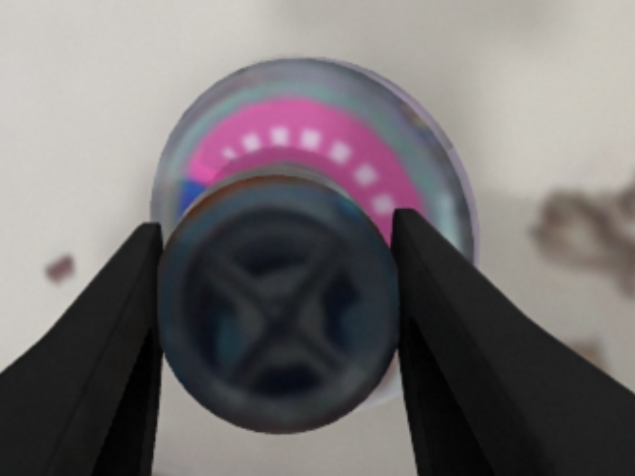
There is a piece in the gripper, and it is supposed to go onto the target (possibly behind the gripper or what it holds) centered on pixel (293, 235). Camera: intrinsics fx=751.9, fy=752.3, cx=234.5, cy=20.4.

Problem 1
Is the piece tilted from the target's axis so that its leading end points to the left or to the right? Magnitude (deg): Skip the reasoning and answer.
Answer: 24° left
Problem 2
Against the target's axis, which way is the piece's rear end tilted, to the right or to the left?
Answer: right
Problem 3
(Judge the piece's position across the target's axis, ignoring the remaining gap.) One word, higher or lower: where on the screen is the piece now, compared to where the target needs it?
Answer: lower
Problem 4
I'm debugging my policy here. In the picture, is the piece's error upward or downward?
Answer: Downward
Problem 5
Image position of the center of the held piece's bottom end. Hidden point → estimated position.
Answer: (276, 284)
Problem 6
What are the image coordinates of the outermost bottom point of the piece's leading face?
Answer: (276, 405)
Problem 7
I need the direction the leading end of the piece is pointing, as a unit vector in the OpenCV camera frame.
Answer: [0.04, 0.04, 1.00]
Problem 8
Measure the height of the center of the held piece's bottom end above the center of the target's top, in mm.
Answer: 8
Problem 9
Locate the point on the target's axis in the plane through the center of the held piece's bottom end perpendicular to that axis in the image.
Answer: (274, 247)
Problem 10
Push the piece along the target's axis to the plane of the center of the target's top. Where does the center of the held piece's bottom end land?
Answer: (295, 269)
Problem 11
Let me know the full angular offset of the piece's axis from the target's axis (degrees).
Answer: 24
